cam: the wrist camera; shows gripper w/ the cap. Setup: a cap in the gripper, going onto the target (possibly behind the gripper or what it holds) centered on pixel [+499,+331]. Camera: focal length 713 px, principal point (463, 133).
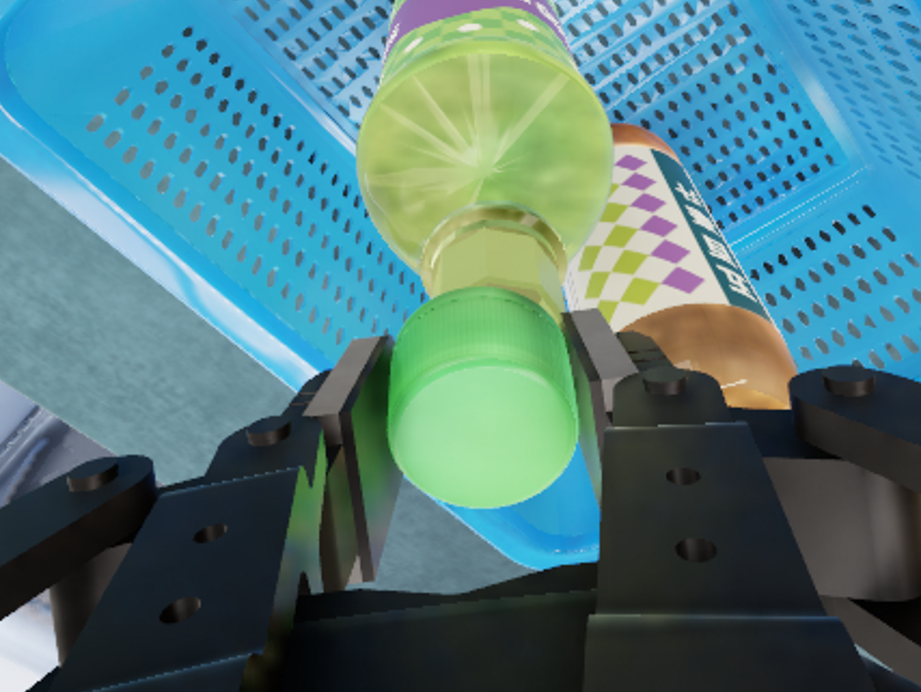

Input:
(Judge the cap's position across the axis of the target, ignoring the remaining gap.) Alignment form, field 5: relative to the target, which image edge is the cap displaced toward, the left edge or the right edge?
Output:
Left edge

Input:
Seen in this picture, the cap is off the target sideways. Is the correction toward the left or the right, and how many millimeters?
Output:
Toward the right, 4 mm

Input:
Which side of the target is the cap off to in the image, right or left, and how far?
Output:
Left, 4 mm

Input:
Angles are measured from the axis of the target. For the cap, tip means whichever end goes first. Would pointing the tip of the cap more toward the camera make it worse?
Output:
No

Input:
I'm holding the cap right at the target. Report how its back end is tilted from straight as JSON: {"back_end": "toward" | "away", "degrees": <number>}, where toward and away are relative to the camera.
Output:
{"back_end": "toward", "degrees": 8.4}

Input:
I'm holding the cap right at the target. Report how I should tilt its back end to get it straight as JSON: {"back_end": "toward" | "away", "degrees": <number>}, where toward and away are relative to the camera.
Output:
{"back_end": "away", "degrees": 8.4}
